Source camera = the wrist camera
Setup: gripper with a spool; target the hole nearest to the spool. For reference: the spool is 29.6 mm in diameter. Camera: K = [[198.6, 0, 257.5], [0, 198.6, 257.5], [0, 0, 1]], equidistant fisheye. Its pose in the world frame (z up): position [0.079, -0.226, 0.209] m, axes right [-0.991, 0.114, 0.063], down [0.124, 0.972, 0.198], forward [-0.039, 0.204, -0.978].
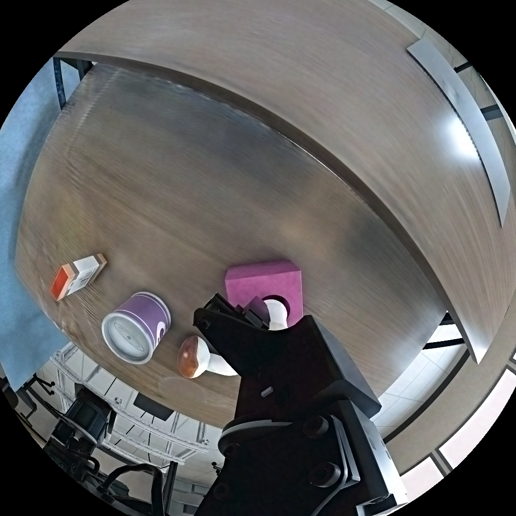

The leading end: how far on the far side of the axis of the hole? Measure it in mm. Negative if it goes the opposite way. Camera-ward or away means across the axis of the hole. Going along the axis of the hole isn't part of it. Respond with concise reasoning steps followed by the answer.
Leading end at [270, 314], hole at [272, 311]
Gap along the axis ≈ 2.5 mm
Pushed straight in, it lands at [270, 313]
Its miss has a component of 1.2 px to the far side
Scale that way ≈ 0.95 px/mm
Offset = 1.2 / 0.95 = 1.3 mm
Final answer: +1.3
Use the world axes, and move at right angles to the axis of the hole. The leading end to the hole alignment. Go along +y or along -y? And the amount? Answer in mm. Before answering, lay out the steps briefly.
Move right ≈ 2.5 mm, along [-0.99, -0.15, 0.00]
Move to the far side ≈ -1.2 mm, along [-0.15, 0.99, 0.00]
y: 2.5 × -0.15 + -1.2 × 0.99 = -1.6 mm
Final answer: 1.6 mm -y
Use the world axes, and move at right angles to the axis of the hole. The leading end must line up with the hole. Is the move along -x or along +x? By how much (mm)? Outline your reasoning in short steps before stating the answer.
Move right ≈ 2.5 mm, along [-0.99, -0.15, 0.00]
Move to the far side ≈ -1.2 mm, along [-0.15, 0.99, 0.00]
x: 2.5 × -0.99 + -1.2 × -0.15 = -2.3 mm
Final answer: 2.3 mm -x
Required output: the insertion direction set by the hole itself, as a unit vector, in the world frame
[0.00, 0.00, -1.00]
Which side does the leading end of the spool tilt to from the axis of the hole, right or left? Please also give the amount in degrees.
5 degrees right
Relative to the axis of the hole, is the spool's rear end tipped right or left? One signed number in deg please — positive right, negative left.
-5
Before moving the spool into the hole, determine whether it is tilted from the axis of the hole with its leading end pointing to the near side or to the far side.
far side
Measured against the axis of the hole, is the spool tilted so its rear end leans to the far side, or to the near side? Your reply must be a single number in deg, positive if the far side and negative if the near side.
-7
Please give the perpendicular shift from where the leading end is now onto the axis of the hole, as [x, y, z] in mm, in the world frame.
[-2.2, -1.6, 0.0]
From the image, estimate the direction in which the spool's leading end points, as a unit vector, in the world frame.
[-0.11, 0.10, -0.99]
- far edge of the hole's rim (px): [276, 325]
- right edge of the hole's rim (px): [289, 306]
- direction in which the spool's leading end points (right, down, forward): [0.06, -0.11, 0.99]
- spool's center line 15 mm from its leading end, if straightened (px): [272, 322]
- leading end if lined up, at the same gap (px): [272, 312]
